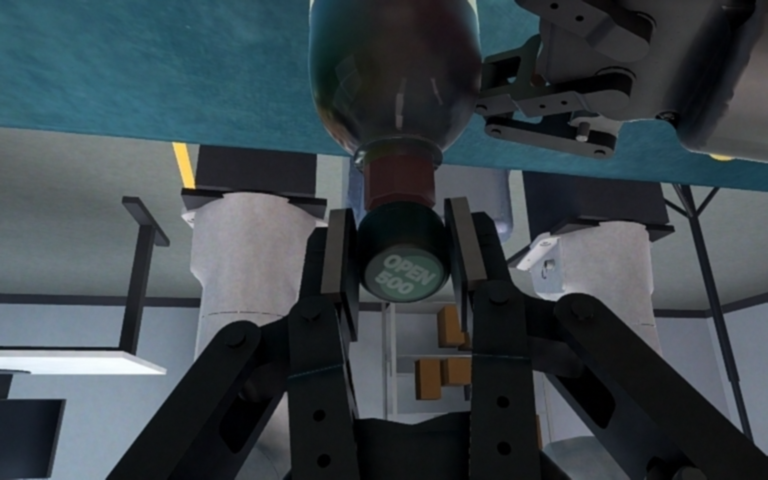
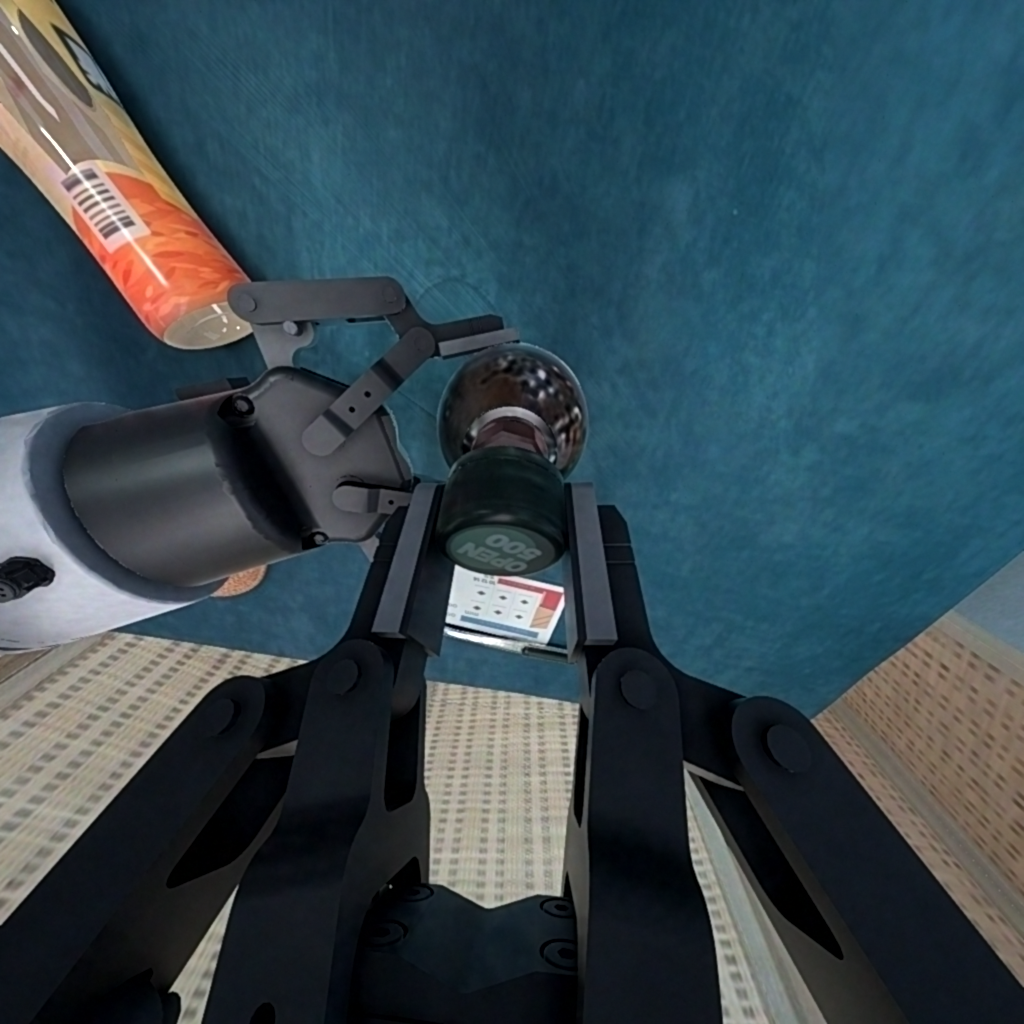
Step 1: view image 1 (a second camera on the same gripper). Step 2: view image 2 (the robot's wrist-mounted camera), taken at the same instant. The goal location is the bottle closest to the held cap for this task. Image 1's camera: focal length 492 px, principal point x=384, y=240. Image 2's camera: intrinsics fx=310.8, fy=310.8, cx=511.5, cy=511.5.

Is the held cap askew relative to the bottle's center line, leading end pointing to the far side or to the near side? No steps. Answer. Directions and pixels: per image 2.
Near side
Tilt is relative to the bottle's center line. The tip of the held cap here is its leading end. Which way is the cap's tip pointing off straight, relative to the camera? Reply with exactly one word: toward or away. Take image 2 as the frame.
toward
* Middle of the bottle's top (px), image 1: x=399, y=206
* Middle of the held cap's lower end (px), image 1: x=401, y=234
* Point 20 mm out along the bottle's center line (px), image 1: x=400, y=262
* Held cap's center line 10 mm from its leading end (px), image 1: x=402, y=255
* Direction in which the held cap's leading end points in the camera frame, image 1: [-0.02, -0.68, 0.74]
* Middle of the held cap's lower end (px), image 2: x=505, y=487
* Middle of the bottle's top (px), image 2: x=508, y=474
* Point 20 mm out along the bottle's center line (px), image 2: x=505, y=505
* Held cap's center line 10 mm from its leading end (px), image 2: x=503, y=519
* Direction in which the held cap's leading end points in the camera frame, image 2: [0.05, -0.82, 0.57]
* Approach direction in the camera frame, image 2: [0.02, -0.47, 0.88]
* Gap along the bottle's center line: 10.2 mm
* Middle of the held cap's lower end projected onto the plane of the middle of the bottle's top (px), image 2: x=507, y=473
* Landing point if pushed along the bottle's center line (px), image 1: x=400, y=207
